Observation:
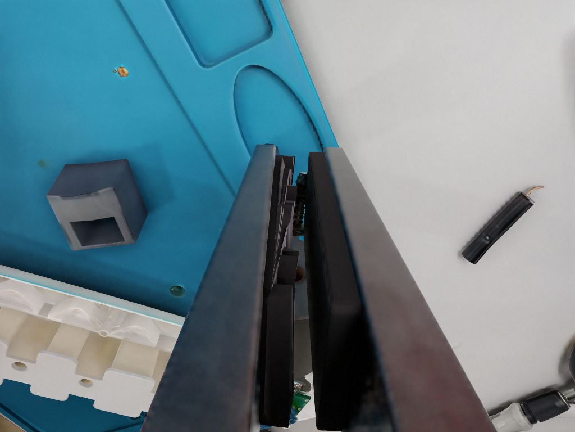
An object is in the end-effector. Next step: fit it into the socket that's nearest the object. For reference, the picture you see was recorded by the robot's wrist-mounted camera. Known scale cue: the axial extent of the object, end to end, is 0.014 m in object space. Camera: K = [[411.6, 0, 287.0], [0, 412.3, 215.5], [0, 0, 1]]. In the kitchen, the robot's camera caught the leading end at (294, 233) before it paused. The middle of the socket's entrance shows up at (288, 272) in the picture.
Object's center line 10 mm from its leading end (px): (302, 189)
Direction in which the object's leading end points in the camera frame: [-0.14, 0.91, 0.39]
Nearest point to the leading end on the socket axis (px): (295, 241)
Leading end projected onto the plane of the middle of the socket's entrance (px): (288, 264)
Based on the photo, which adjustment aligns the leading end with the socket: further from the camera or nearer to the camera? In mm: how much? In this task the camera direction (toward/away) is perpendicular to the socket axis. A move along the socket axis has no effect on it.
Nearer, 3 mm
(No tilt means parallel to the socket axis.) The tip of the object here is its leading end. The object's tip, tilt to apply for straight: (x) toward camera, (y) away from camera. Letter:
y
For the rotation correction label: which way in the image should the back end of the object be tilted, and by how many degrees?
Right, 2°
